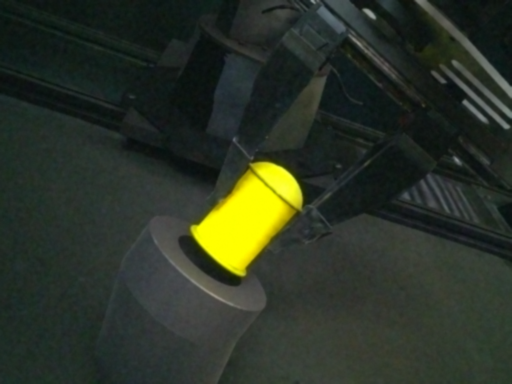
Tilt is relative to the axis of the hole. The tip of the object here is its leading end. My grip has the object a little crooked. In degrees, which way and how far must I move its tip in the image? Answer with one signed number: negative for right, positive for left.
-5°
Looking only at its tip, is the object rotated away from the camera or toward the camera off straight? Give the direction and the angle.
Toward the camera, 6°
